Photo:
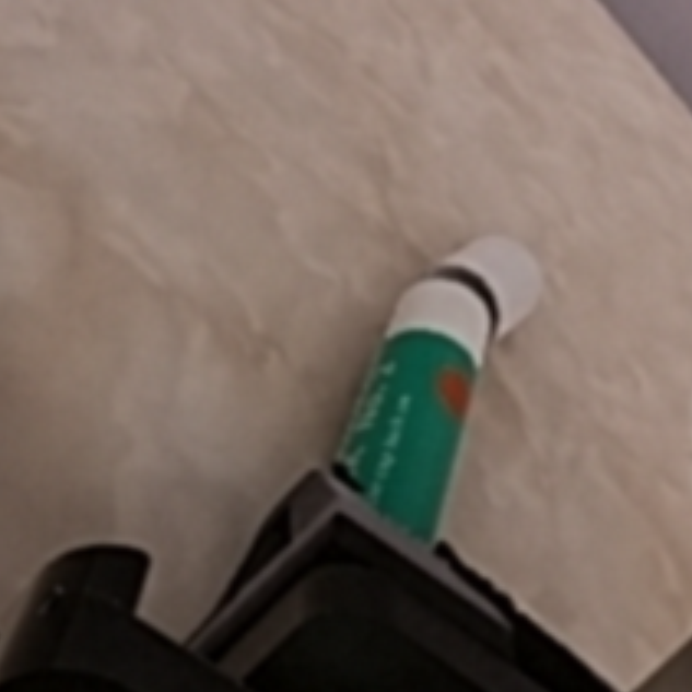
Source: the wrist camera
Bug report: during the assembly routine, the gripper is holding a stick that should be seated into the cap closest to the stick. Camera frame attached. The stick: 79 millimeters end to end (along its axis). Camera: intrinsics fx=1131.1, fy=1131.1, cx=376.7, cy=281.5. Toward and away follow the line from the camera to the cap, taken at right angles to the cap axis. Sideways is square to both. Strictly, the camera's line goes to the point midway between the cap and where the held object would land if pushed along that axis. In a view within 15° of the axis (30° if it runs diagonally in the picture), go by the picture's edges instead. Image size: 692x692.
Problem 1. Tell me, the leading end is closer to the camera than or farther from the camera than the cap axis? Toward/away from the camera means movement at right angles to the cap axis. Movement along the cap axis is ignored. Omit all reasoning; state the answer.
Closer
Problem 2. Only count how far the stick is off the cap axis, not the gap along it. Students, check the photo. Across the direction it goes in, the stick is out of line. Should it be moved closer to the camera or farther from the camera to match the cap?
Farther
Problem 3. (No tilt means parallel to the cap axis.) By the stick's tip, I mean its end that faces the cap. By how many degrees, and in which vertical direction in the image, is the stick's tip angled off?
23° up
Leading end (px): (444, 315)
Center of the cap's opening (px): (455, 310)
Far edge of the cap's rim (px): (424, 332)
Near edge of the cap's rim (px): (488, 287)
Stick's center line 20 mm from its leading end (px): (422, 383)
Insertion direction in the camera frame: [0.50, -0.29, 0.81]
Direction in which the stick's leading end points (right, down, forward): [0.24, -0.59, 0.77]
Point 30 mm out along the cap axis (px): (381, 363)
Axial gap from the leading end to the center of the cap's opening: 7.5 mm
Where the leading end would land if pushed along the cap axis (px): (461, 303)
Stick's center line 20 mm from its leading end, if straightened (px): (393, 351)
